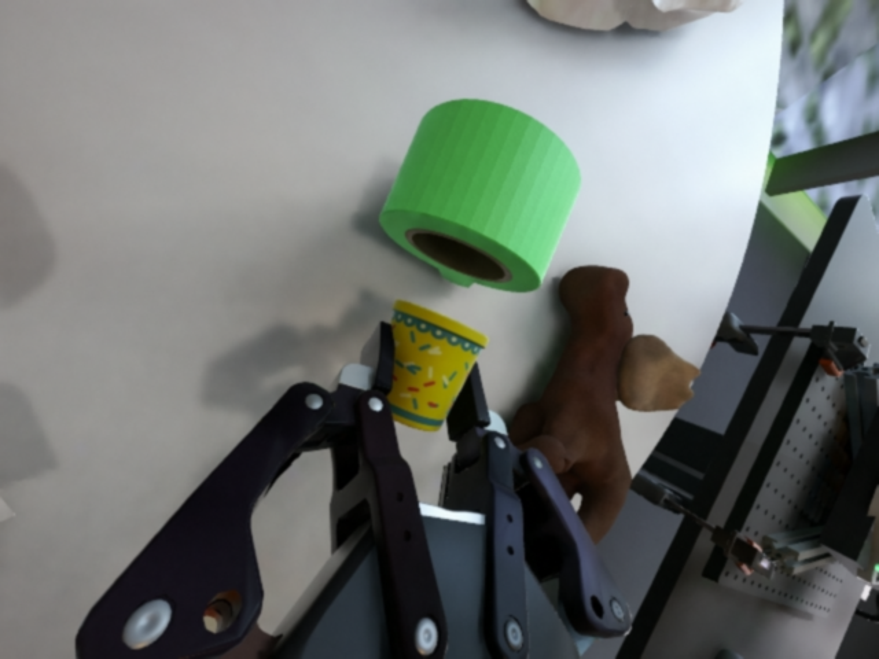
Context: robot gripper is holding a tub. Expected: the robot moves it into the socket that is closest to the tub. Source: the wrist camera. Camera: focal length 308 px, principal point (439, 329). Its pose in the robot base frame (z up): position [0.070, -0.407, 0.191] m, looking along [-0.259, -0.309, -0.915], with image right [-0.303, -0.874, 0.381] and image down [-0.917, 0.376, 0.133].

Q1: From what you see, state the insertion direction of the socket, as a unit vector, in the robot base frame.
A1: [0.72, -0.69, 0.00]

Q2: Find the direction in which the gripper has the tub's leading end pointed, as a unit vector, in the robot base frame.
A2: [0.71, -0.70, -0.01]
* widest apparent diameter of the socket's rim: 100 px
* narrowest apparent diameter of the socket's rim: 26 px
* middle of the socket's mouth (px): (457, 258)
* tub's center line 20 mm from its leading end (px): (425, 358)
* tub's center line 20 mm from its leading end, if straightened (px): (425, 358)
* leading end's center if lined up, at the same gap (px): (433, 316)
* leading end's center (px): (442, 319)

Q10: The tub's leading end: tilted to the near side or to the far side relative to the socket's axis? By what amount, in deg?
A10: 1° to the far side
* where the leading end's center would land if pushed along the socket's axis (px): (467, 259)

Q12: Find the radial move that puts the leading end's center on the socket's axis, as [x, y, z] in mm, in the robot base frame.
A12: [1.6, 1.7, -6.4]
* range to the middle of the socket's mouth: 15.5 cm

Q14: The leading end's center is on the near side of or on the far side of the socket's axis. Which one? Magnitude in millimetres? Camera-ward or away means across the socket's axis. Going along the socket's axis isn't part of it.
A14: Unclear from this view: probably between 8.0 mm to the near side and 3.0 mm to the far side. I'd look again from closer, or from another side.

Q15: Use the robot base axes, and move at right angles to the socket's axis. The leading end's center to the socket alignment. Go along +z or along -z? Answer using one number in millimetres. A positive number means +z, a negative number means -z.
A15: -6.4

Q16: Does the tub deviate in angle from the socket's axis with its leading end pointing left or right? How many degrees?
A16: 0°
